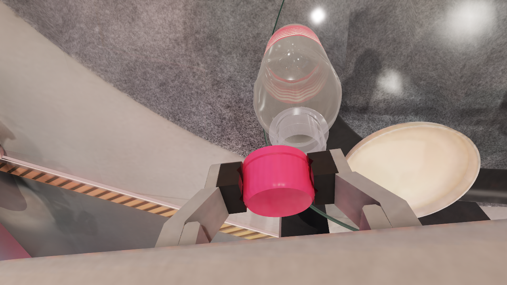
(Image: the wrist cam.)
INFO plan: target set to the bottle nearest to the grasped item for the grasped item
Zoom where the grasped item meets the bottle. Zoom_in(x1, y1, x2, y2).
zoom_in(200, 90, 380, 270)
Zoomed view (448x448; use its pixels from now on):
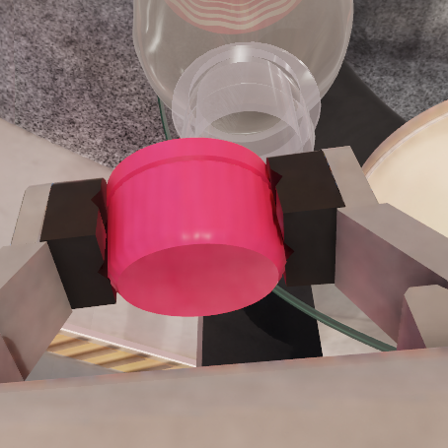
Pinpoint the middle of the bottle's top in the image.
(247, 156)
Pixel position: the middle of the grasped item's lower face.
(188, 189)
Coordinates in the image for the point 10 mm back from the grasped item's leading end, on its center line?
(192, 235)
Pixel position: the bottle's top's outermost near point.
(249, 102)
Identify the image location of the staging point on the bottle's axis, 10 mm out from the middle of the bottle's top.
(249, 188)
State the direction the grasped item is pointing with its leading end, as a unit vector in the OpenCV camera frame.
[-0.02, -0.76, 0.65]
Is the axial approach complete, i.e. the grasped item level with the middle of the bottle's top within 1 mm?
No
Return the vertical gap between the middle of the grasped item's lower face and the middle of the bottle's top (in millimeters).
10.0 mm
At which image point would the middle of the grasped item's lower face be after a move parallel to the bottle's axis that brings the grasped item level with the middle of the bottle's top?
(190, 158)
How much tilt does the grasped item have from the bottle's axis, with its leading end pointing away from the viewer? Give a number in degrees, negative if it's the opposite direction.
-15
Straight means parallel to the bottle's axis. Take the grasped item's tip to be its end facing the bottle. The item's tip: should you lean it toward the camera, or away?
away
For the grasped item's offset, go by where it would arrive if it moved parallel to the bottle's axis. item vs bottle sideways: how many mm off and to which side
11.5 mm, left
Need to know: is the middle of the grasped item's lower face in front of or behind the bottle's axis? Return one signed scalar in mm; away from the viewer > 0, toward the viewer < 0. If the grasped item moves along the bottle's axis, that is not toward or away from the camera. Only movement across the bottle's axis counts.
0.5
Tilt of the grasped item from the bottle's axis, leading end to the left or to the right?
Left
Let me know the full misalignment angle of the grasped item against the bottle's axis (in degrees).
17°
